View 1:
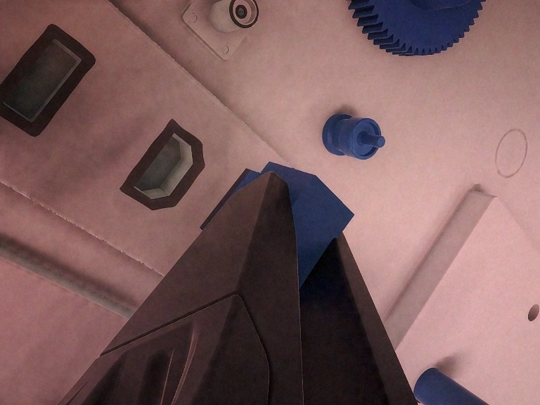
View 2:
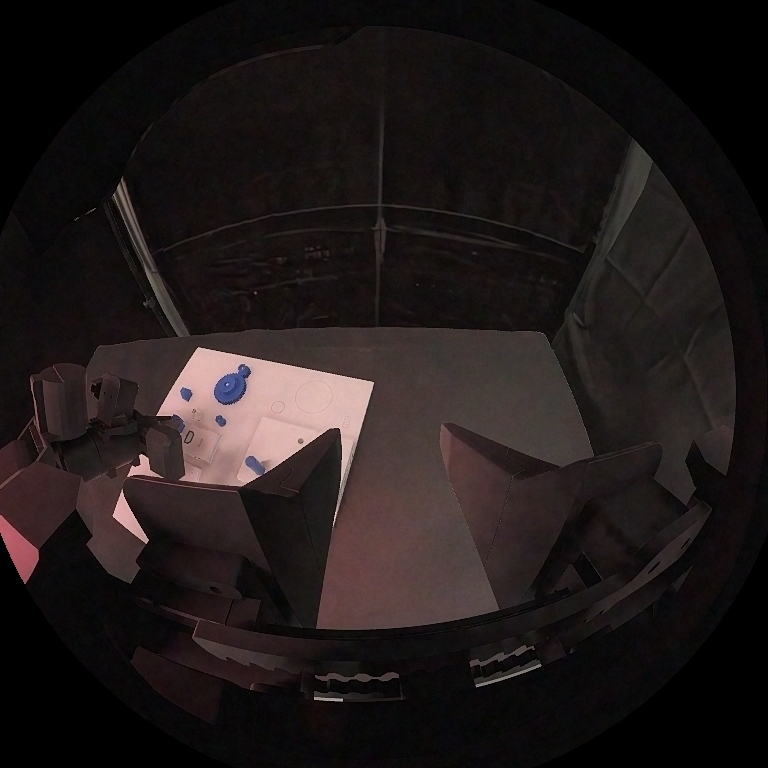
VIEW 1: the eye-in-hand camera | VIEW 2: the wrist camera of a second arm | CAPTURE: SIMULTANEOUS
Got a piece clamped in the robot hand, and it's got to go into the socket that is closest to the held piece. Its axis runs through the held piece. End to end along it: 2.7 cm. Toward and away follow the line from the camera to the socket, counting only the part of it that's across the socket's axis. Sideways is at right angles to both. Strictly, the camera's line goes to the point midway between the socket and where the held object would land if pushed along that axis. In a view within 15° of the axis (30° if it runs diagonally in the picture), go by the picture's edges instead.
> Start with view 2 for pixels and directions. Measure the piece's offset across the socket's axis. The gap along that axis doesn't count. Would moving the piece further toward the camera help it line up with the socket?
No

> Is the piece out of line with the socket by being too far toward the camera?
Yes
